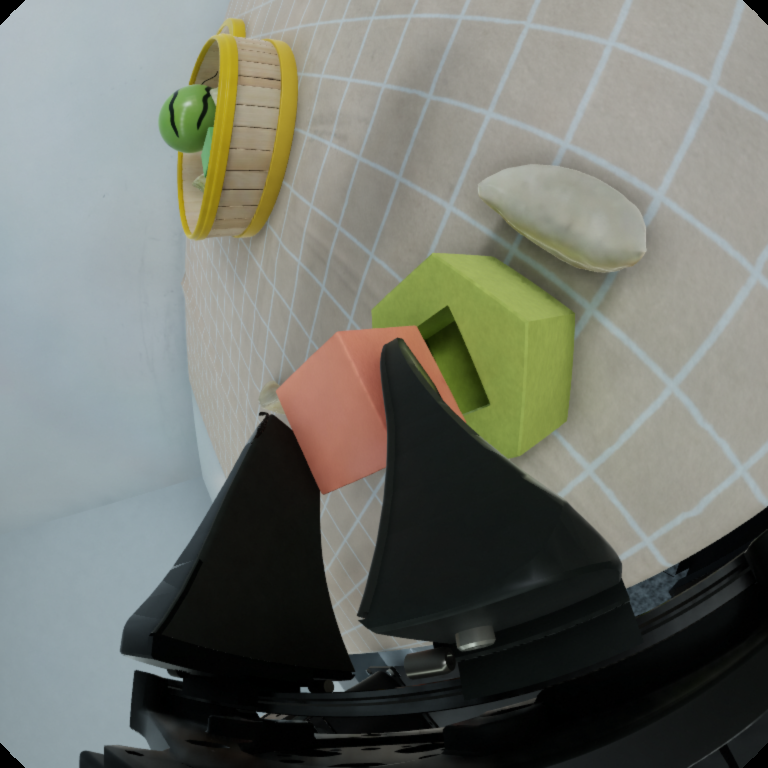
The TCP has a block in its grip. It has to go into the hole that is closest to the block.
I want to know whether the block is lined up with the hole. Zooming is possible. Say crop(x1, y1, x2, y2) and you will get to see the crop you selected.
crop(280, 280, 560, 560)
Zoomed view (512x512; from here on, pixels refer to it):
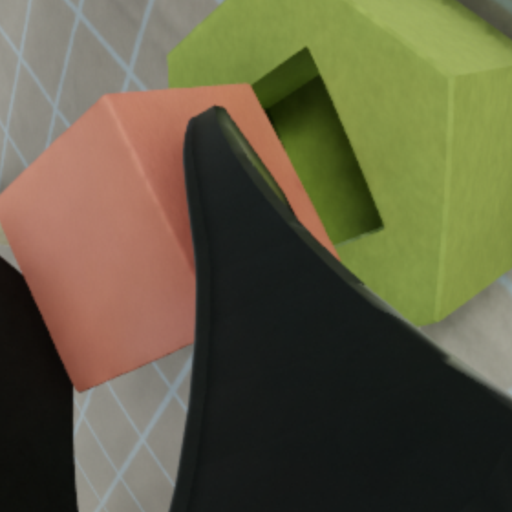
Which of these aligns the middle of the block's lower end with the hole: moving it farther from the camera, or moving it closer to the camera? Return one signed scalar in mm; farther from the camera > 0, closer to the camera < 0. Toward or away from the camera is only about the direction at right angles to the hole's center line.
-3
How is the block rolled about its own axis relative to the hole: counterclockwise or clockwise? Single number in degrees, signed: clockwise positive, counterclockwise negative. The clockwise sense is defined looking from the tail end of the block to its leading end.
-5.1
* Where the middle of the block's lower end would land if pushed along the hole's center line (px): x=281, y=195
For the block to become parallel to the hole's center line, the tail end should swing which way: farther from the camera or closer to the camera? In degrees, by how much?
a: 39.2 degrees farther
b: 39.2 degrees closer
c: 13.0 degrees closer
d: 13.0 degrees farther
d
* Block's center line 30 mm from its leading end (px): x=109, y=251
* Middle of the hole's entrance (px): x=283, y=168
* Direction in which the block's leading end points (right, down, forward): [0.63, -0.17, 0.76]
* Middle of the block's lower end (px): x=227, y=212
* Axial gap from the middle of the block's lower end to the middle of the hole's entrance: 15 mm
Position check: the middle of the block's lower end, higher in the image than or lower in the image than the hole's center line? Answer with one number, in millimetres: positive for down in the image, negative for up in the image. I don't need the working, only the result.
5
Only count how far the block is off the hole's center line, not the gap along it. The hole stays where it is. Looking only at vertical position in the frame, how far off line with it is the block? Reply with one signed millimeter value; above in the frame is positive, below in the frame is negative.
-5 mm
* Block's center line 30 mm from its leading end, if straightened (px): x=85, y=258
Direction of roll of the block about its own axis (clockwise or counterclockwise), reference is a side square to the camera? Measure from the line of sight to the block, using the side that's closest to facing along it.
Counterclockwise
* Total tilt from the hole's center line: 13.0 degrees
